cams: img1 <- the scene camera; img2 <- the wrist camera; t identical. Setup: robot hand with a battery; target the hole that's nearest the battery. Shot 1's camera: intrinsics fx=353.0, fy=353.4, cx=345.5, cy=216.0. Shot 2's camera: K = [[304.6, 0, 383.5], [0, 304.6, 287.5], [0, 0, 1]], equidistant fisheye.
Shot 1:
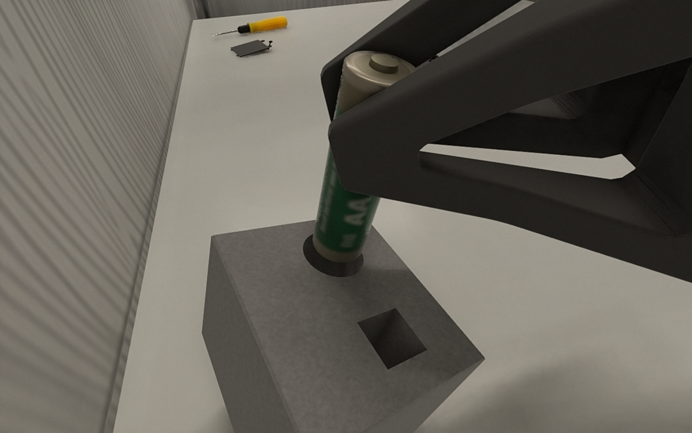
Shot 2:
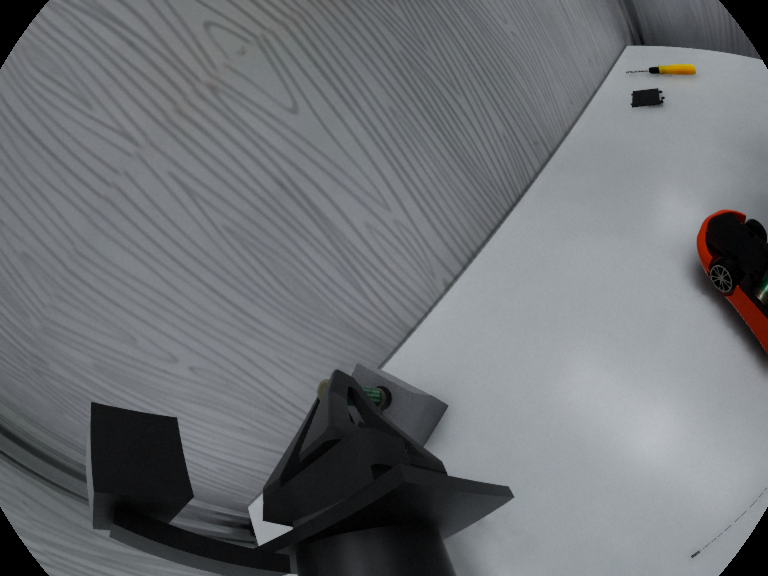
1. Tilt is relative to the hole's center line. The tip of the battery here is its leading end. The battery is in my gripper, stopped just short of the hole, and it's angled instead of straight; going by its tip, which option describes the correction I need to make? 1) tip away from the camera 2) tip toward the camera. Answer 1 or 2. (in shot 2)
1
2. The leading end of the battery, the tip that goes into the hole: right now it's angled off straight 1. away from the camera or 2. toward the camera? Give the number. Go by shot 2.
2
